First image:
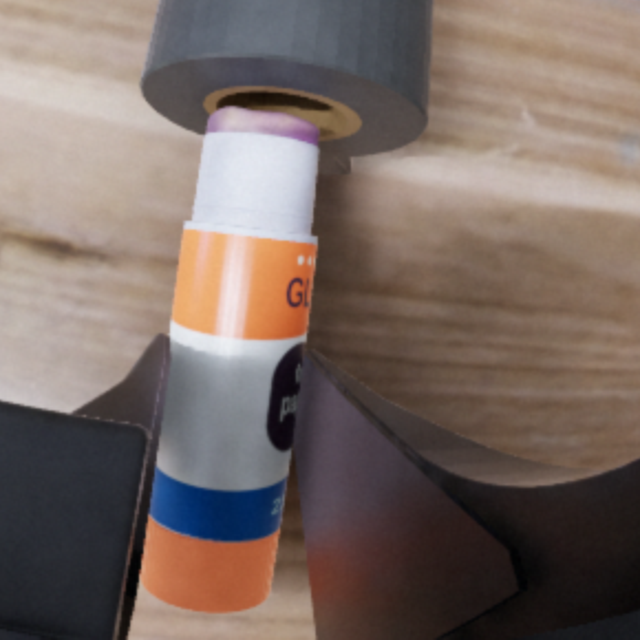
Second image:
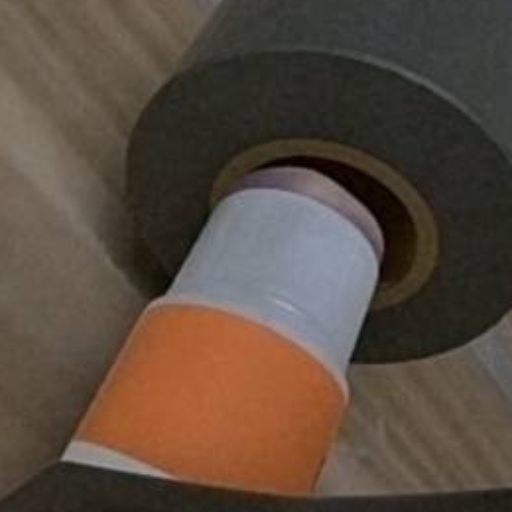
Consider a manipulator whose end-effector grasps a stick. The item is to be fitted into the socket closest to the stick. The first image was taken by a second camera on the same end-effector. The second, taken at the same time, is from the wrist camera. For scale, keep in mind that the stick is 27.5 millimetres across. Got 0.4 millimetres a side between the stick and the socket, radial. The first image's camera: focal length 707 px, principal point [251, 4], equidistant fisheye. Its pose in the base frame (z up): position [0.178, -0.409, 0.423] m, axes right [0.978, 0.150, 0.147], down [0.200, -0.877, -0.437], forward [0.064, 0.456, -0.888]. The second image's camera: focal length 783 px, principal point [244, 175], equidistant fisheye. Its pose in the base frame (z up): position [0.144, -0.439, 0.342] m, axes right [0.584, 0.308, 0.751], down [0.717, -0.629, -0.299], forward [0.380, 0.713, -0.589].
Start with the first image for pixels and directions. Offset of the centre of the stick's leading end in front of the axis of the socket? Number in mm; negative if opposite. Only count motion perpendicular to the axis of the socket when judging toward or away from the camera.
0.8
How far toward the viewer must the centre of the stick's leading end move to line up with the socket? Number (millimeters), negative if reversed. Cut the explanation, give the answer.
-0.8
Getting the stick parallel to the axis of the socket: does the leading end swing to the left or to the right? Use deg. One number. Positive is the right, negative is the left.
2
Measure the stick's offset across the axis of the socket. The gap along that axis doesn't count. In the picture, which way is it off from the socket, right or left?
left
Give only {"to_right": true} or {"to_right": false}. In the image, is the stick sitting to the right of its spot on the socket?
{"to_right": false}
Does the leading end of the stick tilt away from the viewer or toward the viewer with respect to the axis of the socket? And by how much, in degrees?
toward, 8 degrees
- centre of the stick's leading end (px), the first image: [264, 116]
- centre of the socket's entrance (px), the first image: [282, 116]
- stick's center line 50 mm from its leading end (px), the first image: [235, 352]
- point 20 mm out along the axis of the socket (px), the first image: [268, 207]
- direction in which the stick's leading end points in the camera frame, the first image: [0.12, -0.93, 0.34]
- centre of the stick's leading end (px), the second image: [306, 219]
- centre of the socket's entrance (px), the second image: [321, 233]
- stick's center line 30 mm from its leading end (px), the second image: [224, 401]
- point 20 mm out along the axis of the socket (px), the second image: [282, 341]
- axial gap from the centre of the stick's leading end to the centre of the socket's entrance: 1.0 mm
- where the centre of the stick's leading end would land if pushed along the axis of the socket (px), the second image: [308, 215]
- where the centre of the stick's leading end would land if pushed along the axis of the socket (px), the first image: [265, 112]
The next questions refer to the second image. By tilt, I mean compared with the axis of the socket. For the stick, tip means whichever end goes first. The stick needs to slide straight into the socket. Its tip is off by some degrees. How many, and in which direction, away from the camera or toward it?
7 degrees, toward the camera.
